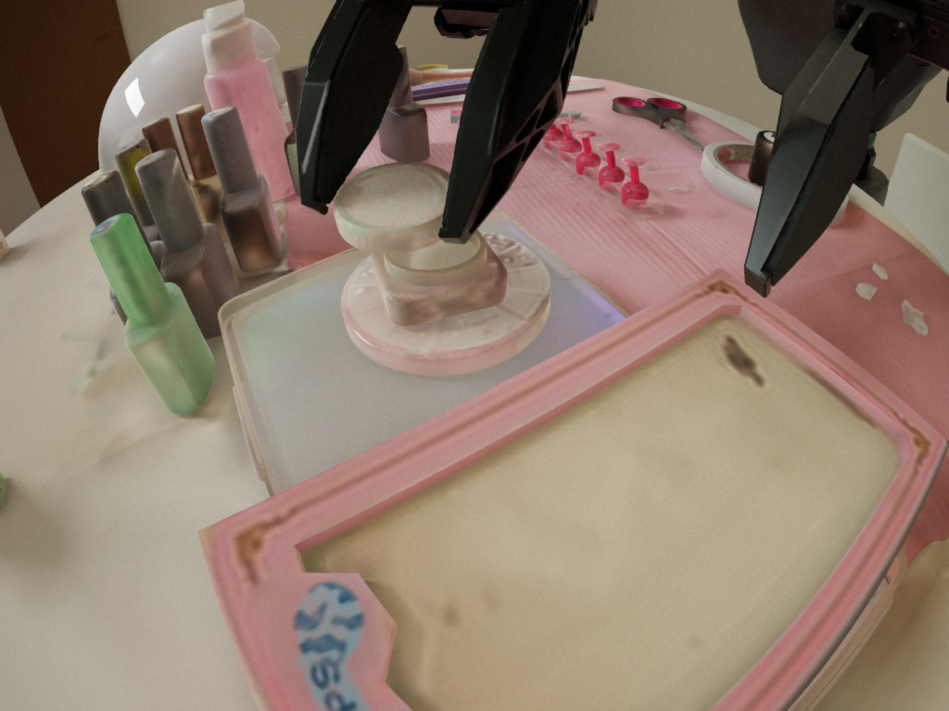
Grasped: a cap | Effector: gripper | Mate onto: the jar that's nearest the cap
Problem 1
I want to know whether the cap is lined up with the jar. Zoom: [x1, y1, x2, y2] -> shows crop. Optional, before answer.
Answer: [240, 50, 530, 340]
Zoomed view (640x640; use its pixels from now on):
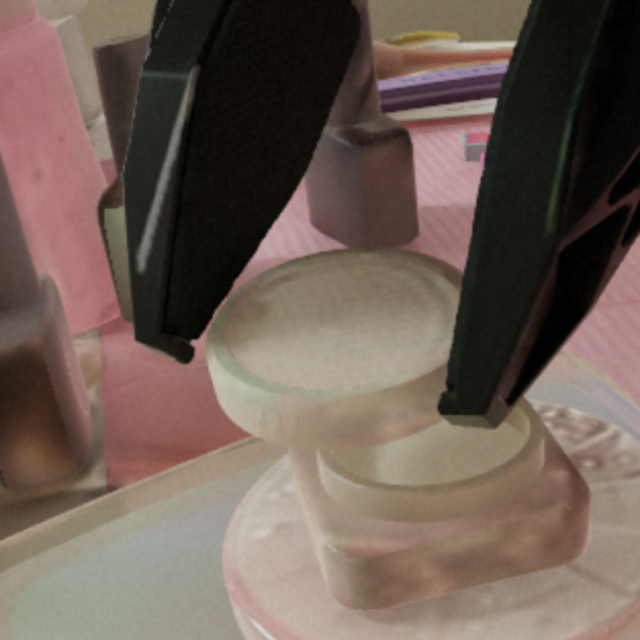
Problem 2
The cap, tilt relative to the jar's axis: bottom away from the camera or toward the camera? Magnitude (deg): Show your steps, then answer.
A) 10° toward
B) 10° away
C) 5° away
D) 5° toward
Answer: Bottom at (351, 361)
10 mm back along its center line: (340, 288)
If it were straight, that would be at (339, 281)
The difference has a component of 6.3 px toward the camera
At about 3.56 px/mm, that's 6.3 / 3.56 = 1.8 mm
Its top leans asin(1.8 / 10) = 10° that way, so its bottom points away from the camera
Answer: B
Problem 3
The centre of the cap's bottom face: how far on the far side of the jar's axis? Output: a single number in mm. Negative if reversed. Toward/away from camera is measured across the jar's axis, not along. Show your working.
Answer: Bottom at (351, 361), jar at (428, 431)
Gap along the axis ≈ 8.7 mm
Pushed straight on, it lands at (360, 427)
Its miss has a component of 13.8 px away from the camera
Scale that way ≈ 4.39 px/mm
Offset = 13.8 / 4.39 = 3.1 mm
Answer: 3.1
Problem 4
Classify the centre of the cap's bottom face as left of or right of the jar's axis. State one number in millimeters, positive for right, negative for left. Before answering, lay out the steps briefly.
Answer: Bottom at (351, 361), jar at (428, 431)
Gap along the axis ≈ 8.7 mm
Pushed straight on, it lands at (360, 427)
Its miss has a component of 66.4 px left
Scale that way ≈ 8.68 px/mm
Offset = 66.4 / 8.68 = 7.6 mm
Answer: -7.6
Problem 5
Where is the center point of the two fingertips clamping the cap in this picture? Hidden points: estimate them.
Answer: (302, 393)
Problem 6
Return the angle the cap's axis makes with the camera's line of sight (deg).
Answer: 53°
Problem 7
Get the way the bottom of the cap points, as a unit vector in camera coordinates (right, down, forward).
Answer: [0.01, 0.58, 0.81]
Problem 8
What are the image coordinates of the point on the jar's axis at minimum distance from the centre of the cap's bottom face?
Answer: (421, 365)
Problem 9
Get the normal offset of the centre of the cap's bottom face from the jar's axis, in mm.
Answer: 8.3 mm
